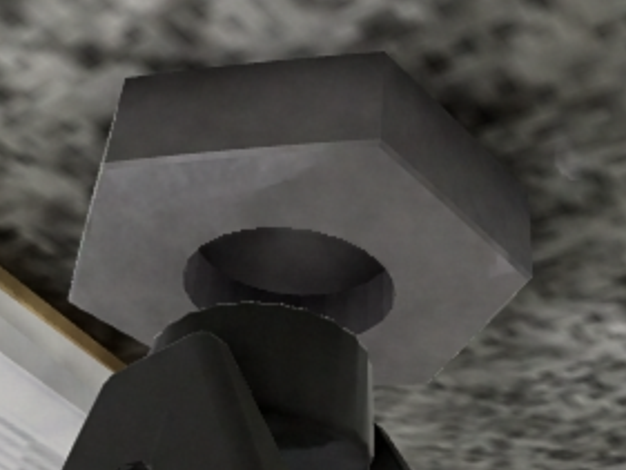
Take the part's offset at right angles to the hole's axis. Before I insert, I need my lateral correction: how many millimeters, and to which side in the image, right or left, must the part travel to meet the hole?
2.5 mm, right

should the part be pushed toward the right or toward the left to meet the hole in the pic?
toward the right

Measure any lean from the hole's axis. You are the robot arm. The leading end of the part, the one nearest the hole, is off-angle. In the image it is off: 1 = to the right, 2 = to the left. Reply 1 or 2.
2

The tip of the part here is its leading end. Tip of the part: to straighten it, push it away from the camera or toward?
Toward

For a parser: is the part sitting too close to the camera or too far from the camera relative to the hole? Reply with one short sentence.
It is too close to the camera.

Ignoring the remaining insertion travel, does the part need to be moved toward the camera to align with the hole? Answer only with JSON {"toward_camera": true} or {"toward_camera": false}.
{"toward_camera": false}

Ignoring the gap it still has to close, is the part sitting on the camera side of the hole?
Yes
